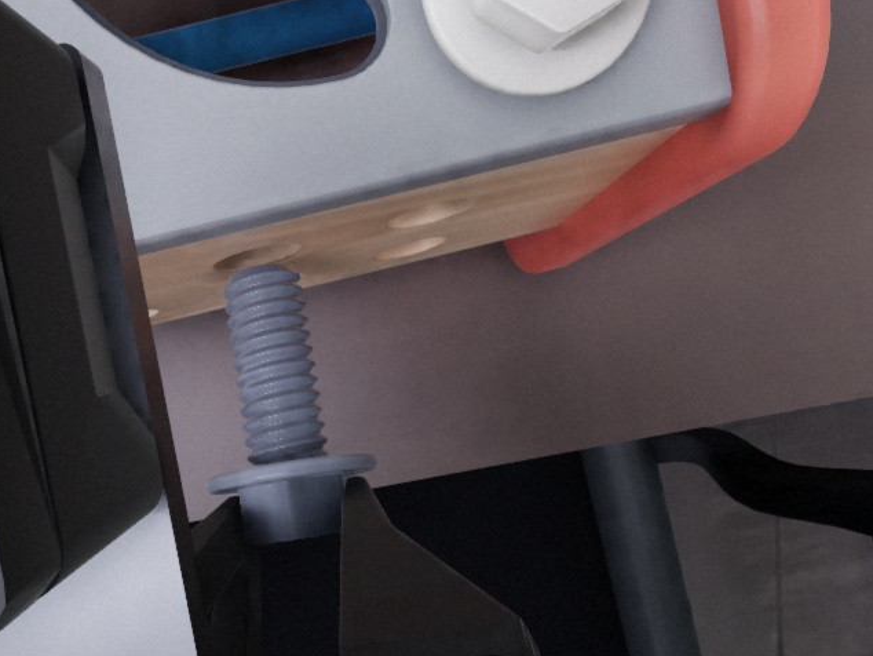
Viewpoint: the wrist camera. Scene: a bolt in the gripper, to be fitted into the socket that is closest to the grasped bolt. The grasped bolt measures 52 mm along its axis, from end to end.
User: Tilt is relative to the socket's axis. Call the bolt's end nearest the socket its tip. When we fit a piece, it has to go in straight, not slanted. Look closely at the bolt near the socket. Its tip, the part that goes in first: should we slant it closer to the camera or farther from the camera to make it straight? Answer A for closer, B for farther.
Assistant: A
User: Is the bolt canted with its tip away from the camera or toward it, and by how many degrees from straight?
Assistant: Tip away from the camera, 7°
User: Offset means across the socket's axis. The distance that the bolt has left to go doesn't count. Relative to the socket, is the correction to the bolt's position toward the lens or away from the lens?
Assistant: Toward the lens
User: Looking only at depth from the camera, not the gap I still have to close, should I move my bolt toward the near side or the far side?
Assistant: Toward the near side.
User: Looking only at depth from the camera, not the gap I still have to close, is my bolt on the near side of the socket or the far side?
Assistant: It's on the far side.
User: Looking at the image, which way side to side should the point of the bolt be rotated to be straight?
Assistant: Left
